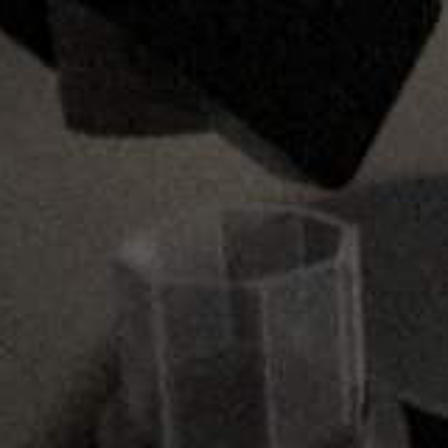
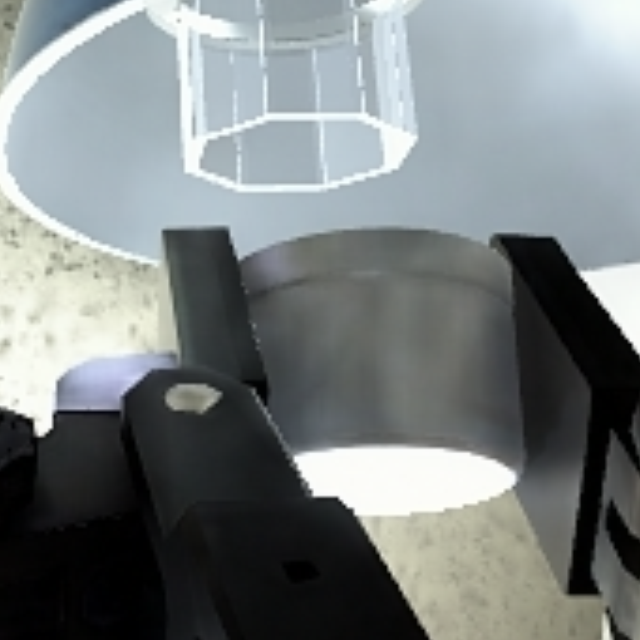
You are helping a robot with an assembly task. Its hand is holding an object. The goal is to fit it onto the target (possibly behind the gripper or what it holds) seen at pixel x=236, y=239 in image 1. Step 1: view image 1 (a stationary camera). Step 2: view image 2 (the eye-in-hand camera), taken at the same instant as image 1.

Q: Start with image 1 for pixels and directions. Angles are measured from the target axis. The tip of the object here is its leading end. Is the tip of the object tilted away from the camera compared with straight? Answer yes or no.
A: yes
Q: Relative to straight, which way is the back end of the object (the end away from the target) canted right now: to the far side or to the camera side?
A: Camera side
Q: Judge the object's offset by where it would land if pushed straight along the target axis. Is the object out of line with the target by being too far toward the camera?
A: No
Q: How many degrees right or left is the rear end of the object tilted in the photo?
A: 4° left.
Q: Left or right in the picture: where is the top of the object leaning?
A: Left
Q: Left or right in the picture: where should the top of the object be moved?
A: Right
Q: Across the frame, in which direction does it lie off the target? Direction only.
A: left
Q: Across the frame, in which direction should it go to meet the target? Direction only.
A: right
